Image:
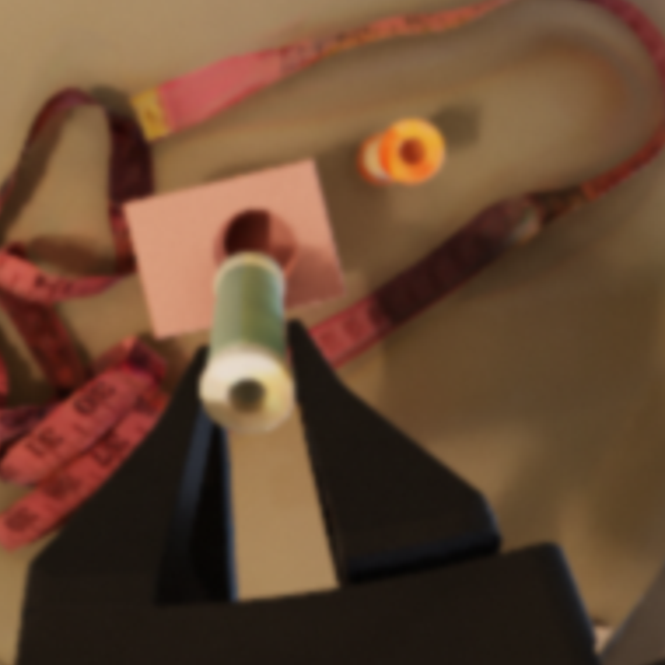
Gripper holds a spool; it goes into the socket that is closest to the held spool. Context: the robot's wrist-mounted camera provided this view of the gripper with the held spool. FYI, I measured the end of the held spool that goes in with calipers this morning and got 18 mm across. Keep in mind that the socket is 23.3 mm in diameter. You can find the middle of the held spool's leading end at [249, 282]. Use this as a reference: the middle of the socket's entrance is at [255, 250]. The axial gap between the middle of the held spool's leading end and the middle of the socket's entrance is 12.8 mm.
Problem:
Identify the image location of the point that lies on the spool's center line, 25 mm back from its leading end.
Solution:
[248, 324]
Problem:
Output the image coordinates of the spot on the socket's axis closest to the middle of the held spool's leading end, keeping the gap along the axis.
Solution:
[252, 254]
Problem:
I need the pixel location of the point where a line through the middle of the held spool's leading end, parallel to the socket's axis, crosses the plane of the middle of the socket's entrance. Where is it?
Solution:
[251, 277]
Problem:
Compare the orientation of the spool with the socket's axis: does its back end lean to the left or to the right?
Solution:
Right
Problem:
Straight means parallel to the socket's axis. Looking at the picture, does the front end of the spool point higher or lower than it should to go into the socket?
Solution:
higher
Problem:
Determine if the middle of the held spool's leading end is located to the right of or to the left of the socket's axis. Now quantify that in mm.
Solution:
Left, 1 mm
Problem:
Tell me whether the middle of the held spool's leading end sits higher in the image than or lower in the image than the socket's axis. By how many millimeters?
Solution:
Lower, 7 mm
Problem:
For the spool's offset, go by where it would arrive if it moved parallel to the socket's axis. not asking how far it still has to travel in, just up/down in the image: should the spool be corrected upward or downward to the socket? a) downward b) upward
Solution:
b
